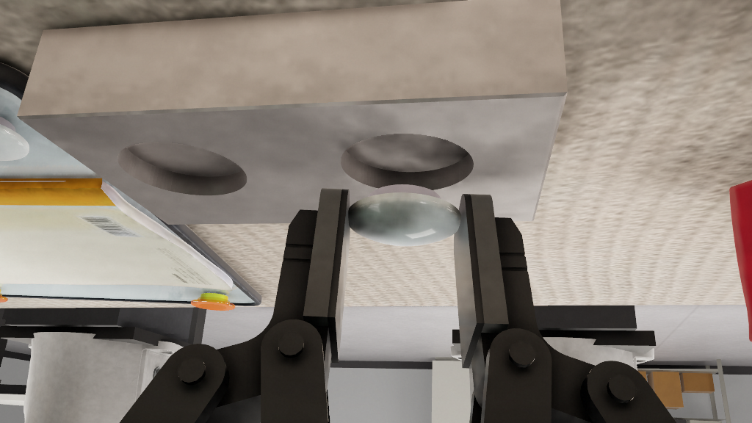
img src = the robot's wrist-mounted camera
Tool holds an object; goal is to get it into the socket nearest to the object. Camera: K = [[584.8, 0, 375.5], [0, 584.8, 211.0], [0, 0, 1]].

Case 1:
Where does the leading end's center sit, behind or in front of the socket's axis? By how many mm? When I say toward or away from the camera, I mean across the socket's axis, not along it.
1 mm behind
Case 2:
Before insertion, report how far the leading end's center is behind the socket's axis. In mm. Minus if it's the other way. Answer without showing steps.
+1
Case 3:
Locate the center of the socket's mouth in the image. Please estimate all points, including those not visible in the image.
x=406, y=165
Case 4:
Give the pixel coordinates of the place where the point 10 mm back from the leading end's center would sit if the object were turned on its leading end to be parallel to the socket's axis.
x=403, y=237
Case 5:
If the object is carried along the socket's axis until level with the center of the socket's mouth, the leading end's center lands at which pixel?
x=405, y=167
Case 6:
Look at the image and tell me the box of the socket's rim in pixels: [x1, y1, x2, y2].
[340, 133, 473, 191]
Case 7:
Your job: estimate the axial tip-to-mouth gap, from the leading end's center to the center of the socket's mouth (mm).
10
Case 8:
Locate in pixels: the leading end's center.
x=404, y=201
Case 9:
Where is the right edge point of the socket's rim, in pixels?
x=473, y=167
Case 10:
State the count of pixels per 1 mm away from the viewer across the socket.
1.6
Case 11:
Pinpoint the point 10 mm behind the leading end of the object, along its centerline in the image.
x=403, y=236
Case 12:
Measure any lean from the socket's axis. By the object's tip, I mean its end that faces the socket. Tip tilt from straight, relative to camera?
3° away from the camera.
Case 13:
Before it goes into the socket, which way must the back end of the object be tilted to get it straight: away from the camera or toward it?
The back end must be tilted 3° away from the camera.
